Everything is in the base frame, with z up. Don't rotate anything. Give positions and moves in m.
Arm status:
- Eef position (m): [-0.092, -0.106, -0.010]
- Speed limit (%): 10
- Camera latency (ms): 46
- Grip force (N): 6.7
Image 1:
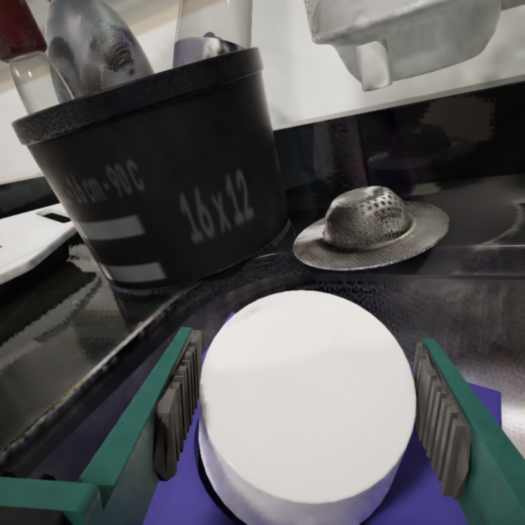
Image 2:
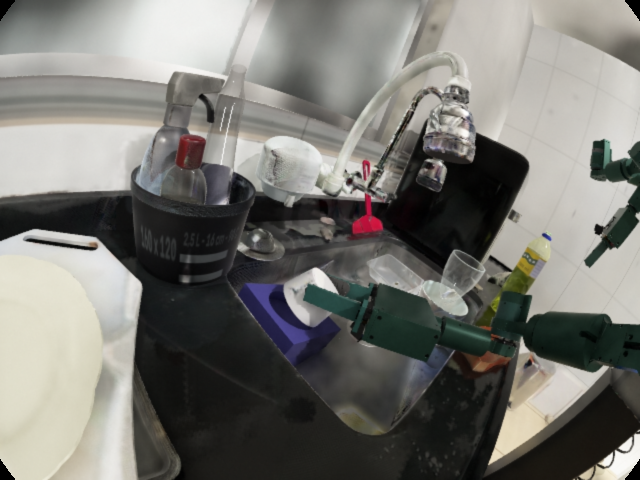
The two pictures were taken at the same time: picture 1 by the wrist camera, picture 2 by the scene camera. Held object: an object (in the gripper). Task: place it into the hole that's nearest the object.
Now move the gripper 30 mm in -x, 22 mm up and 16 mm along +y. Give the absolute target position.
[-0.122, -0.090, 0.012]
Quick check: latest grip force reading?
6.7 N
